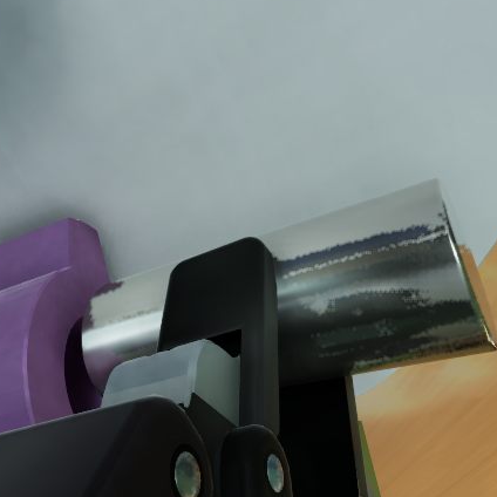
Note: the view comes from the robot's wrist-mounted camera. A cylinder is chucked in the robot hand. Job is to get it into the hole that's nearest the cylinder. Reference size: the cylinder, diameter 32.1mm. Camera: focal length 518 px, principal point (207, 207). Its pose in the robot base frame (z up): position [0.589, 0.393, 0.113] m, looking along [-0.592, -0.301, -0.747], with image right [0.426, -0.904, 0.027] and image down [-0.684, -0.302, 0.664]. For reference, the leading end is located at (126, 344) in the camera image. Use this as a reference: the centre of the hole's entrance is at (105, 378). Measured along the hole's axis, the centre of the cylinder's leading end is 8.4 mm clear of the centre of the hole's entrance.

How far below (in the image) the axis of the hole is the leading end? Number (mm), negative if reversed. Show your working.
Leading end at (126, 344), hole at (105, 378)
Gap along the axis ≈ 8.4 mm
Pushed straight in, it lands at (97, 352)
Its miss has a component of 27.1 px toward the top of the picture
Scale that way ≈ 4.02 px/mm
Offset = 27.1 / 4.02 = 6.7 mm
Answer: -6.7
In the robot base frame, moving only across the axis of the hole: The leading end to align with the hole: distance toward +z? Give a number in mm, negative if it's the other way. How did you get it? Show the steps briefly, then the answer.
Move toward the bottom of the picture ≈ 6.7 mm, along [-0.39, -0.46, 0.80]
Move away from the viewer ≈ 0.8 mm, along [-0.51, -0.61, -0.60]
z: 6.7 × 0.8 + 0.8 × -0.6 = 4.9 mm
Answer: 4.9
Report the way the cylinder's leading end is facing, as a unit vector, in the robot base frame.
[-0.84, 0.52, -0.16]
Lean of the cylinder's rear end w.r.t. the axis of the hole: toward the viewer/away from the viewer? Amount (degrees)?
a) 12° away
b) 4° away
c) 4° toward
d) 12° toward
d
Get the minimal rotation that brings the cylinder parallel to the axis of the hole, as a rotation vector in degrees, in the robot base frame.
[6, 7, -8]
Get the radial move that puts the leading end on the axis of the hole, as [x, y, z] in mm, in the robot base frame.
[-3.0, -3.6, 4.9]
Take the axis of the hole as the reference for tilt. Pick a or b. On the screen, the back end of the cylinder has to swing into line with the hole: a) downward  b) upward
b
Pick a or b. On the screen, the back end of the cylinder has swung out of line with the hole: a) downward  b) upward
a
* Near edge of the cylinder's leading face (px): (80, 355)
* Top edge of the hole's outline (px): (90, 313)
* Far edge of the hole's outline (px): (135, 368)
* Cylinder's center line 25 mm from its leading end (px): (208, 324)
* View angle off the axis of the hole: 59°
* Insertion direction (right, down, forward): [-0.91, 0.33, 0.26]
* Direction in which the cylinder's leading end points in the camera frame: [-0.83, 0.31, 0.46]
